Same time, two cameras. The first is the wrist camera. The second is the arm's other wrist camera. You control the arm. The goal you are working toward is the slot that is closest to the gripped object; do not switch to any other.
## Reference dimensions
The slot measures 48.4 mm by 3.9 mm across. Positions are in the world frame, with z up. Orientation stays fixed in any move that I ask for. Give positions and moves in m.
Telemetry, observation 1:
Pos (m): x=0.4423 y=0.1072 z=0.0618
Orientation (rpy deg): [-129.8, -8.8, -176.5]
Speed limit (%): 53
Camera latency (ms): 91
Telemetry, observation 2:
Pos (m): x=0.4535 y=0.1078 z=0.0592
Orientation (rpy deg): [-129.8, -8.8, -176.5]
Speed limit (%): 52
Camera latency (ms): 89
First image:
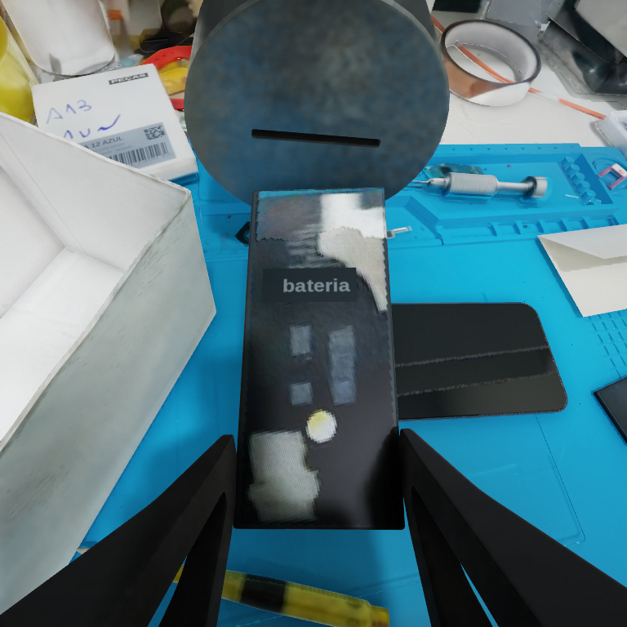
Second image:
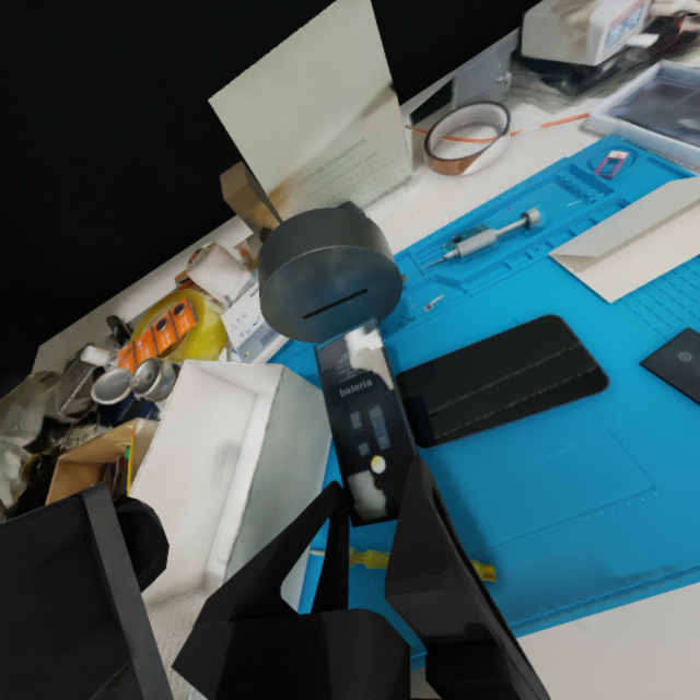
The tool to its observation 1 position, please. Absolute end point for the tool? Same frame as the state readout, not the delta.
x=0.4423 y=0.1072 z=0.0618
